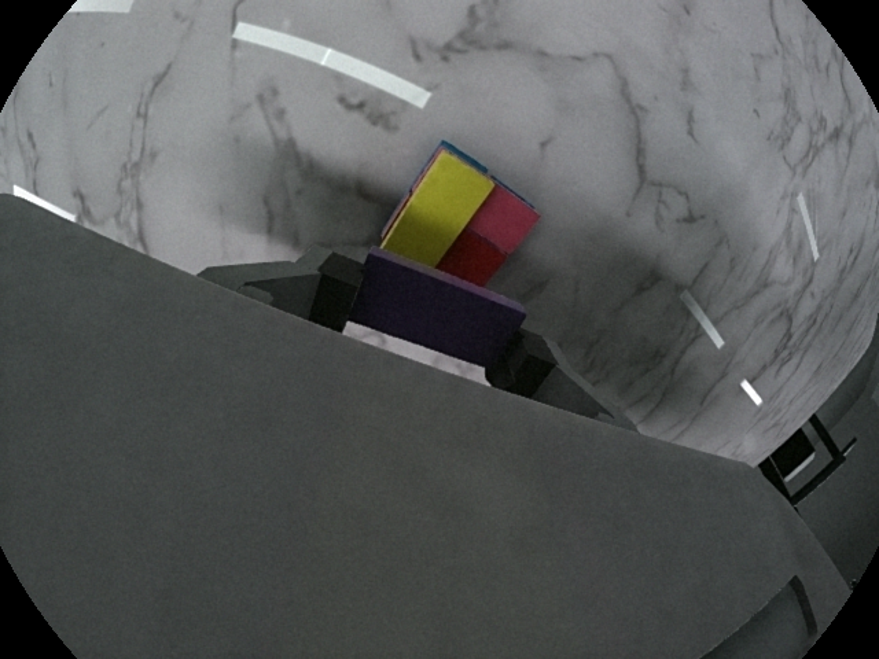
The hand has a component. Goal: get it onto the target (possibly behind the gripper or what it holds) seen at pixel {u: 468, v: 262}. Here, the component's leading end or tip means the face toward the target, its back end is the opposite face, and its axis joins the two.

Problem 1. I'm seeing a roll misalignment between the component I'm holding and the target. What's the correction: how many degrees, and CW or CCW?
10° CW

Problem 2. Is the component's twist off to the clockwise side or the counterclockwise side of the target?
counterclockwise

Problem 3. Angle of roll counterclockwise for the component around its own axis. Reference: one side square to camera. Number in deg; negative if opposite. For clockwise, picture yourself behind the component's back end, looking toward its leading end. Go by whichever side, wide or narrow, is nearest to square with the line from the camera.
-27

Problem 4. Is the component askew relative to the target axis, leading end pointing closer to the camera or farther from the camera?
farther

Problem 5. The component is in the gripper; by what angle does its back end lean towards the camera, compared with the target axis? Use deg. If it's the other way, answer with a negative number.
7

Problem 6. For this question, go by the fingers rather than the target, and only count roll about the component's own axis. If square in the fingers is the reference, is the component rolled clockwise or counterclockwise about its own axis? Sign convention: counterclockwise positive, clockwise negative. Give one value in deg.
1

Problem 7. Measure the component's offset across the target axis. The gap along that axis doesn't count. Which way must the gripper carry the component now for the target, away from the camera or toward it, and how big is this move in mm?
Away from the camera, 7 mm.

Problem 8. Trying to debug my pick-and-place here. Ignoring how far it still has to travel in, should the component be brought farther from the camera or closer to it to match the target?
Farther

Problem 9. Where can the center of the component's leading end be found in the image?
x=435, y=305

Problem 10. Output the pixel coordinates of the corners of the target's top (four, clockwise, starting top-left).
x=458, y=224, x=508, y=257, x=477, y=295, x=427, y=267

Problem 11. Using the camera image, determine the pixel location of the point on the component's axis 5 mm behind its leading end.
x=436, y=314

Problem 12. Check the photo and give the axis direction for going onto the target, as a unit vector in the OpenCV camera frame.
[-0.06, -0.60, 0.79]

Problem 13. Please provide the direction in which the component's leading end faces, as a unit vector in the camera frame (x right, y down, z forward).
[-0.04, -0.50, 0.86]

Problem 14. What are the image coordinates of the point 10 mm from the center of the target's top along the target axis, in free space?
x=472, y=274

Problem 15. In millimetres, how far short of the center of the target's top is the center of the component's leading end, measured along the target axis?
36 mm

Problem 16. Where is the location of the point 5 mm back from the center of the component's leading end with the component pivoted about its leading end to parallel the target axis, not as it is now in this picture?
x=436, y=316

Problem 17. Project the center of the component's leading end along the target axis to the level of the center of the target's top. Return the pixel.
x=430, y=251

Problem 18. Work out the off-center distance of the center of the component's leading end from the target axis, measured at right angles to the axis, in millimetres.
15
